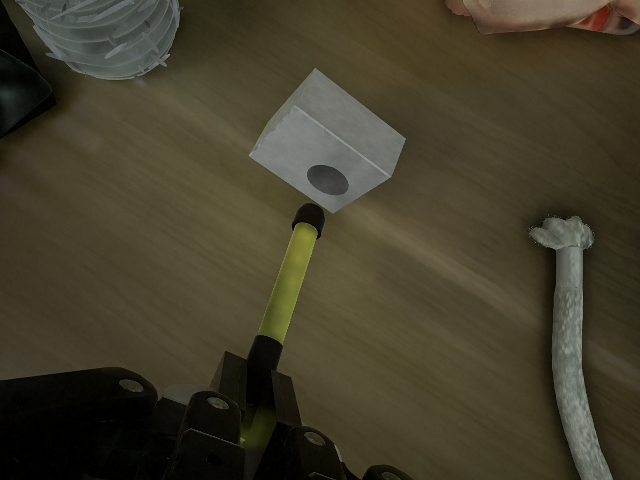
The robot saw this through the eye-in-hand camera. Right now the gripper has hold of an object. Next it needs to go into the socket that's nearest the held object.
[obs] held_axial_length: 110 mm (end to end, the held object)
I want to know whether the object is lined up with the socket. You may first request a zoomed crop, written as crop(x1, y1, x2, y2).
crop(210, 120, 420, 330)
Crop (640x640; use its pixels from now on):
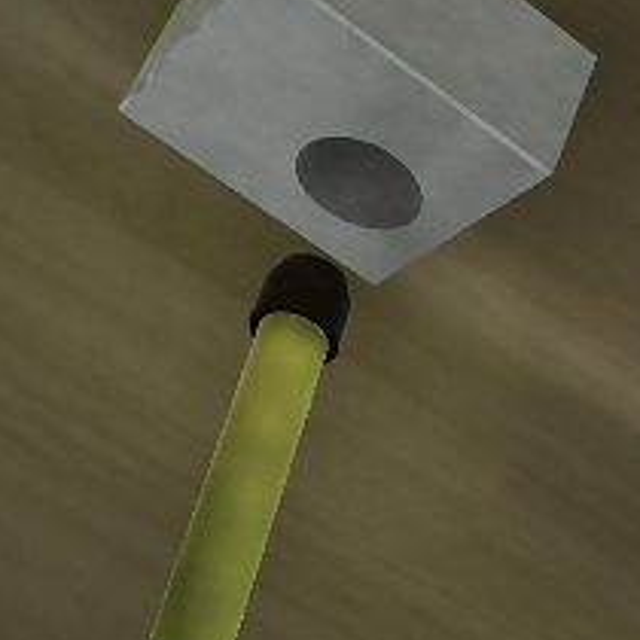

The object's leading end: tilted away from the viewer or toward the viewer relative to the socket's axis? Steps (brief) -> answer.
Leading end at (313, 280)
50 mm back along its center line: (158, 628)
If it were straight, that would be at (149, 638)
The difference has a component of 10.6 px toward the viewer
At about 2.81 px/mm, that's 10.6 / 2.81 = 3.8 mm
Its back end leans asin(3.8 / 50) = 4° that way, so its leading end points away from the viewer
=> Away

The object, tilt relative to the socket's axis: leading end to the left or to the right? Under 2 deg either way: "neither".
neither

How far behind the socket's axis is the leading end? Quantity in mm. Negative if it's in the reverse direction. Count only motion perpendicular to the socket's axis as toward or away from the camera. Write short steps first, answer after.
Leading end at (313, 280), socket at (358, 184)
Gap along the axis ≈ 18.4 mm
Pushed straight in, it lands at (363, 170)
Its miss has a component of 14.6 px toward the viewer
Scale that way ≈ 4.46 px/mm
Offset = 14.6 / 4.46 = 3.3 mm
=> -3.3
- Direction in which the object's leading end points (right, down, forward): [0.32, -0.77, 0.55]
